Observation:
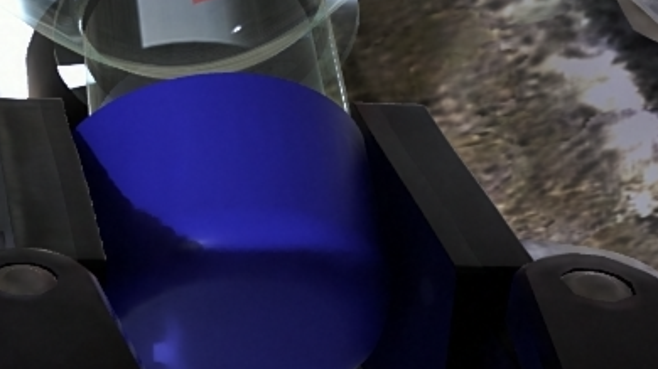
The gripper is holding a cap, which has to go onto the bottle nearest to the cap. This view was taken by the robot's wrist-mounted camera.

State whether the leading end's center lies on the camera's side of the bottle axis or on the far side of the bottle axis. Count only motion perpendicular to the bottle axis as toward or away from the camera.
Far side

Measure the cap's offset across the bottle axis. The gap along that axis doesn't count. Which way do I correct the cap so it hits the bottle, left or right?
right

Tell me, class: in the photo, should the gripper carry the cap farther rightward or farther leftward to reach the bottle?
It should carry it farther rightward.
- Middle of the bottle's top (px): (219, 132)
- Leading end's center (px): (204, 178)
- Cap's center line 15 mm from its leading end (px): (223, 302)
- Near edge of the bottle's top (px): (207, 42)
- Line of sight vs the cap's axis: 51 degrees
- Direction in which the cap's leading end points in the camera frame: [0.00, -0.77, 0.64]
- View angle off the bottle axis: 48 degrees
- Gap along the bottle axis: 4.3 mm
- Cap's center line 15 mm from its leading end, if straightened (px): (221, 300)
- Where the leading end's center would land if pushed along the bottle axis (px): (200, 145)
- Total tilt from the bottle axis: 1 degree
